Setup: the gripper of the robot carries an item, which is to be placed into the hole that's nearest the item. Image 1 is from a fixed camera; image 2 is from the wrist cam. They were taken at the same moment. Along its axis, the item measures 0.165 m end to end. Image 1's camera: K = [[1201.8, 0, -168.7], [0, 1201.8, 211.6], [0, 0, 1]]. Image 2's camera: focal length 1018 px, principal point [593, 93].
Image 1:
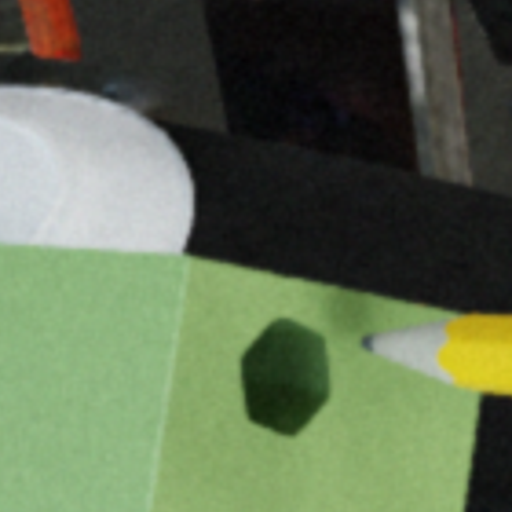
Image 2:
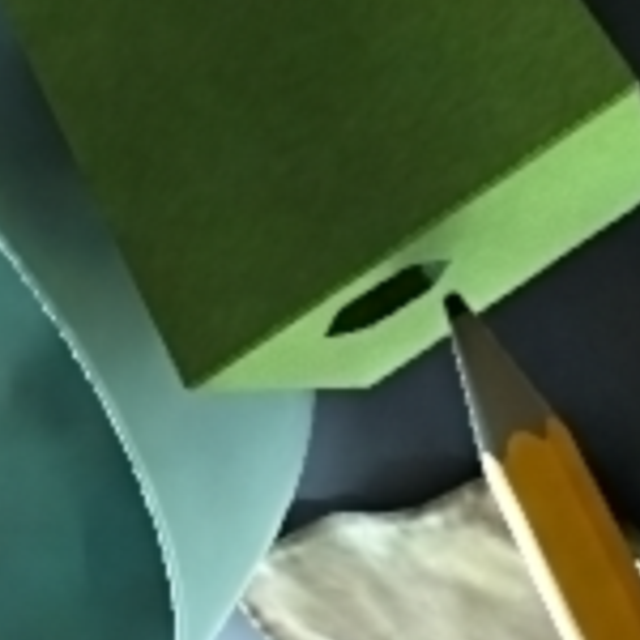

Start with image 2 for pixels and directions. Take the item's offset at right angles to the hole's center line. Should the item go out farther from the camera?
Yes
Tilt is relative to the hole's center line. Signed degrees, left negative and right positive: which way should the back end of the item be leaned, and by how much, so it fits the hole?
+4.0°
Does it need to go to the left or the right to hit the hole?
left
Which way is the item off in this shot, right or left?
It's off to the right.
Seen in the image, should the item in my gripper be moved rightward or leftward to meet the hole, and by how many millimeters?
Leftward, 5 mm
